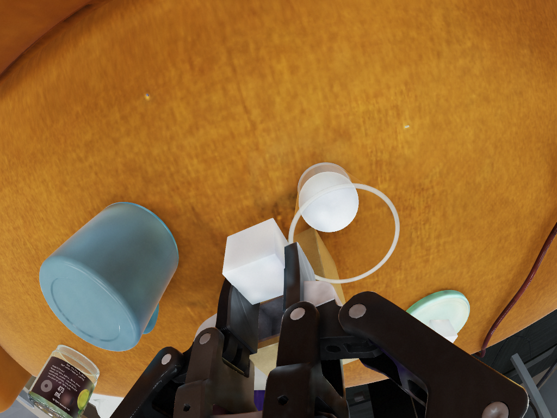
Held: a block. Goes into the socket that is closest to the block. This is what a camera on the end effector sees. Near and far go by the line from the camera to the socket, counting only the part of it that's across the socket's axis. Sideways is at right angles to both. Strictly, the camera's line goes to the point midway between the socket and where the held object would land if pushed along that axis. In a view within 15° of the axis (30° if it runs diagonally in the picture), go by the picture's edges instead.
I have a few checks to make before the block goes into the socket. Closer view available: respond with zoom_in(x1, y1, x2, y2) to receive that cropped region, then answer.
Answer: zoom_in(200, 220, 360, 380)
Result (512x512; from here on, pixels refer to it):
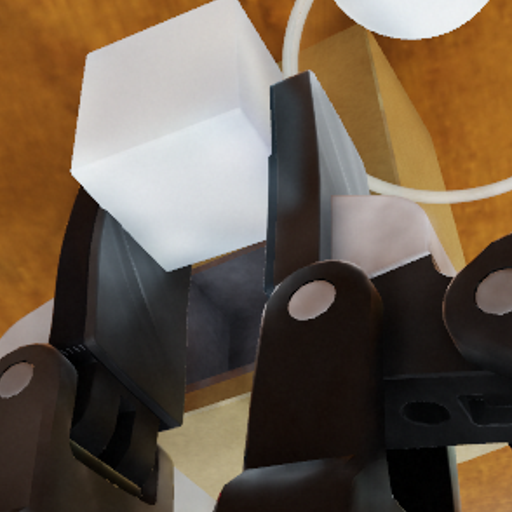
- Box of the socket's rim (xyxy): [180, 225, 324, 387]
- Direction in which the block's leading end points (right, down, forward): [0.43, 0.74, 0.52]
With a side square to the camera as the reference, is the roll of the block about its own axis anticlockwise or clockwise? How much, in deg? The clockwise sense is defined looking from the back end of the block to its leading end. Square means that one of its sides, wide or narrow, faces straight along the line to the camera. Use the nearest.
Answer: Clockwise, 24 degrees
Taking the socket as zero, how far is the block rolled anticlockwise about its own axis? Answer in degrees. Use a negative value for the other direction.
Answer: -1
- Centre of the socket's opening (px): (250, 304)
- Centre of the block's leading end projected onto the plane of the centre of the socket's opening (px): (309, 282)
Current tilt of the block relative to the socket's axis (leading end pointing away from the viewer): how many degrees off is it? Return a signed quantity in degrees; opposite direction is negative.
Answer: 10
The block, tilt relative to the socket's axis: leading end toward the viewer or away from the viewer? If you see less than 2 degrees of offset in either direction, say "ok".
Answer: Away
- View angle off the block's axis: 47 degrees
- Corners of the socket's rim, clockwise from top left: (188, 276), (315, 225), (324, 336), (180, 387)
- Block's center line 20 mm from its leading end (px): (169, 99)
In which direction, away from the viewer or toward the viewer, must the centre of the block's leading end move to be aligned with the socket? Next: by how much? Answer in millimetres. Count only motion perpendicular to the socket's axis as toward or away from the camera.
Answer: Away, 5.1 mm
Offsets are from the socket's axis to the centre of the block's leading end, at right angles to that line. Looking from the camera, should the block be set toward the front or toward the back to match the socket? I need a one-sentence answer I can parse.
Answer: It should be set toward the back.
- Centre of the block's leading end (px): (234, 187)
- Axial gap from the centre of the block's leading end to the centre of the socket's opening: 23.8 mm
